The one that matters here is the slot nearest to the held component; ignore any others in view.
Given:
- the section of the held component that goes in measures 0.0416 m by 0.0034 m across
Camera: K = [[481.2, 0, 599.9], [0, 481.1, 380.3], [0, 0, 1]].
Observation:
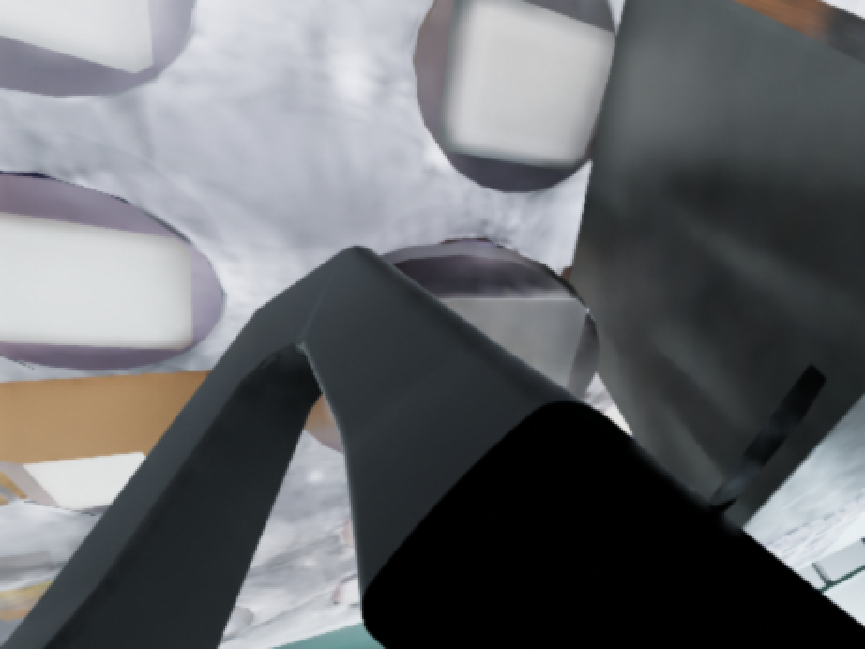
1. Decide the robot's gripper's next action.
Tilt the held component's back end 4.0 degrees toward the bottom of the picture and 2.6 degrees nearer to the camera, pivoting on its leading end. Shift the held component 21.2 mm toward the bottom of the picture and 2.7 mm nearer to the camera. Then push it straight in.

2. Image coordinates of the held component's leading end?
(594, 364)

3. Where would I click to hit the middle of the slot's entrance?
(753, 459)

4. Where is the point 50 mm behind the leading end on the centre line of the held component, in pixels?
(199, 411)

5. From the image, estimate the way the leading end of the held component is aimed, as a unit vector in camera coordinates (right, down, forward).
[0.92, -0.12, 0.38]

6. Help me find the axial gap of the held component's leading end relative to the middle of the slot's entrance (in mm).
22.6 mm

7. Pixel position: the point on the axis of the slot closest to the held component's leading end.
(637, 498)

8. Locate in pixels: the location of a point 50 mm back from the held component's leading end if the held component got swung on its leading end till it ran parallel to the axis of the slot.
(195, 439)

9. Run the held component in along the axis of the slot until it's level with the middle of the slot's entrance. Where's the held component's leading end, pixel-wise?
(708, 342)
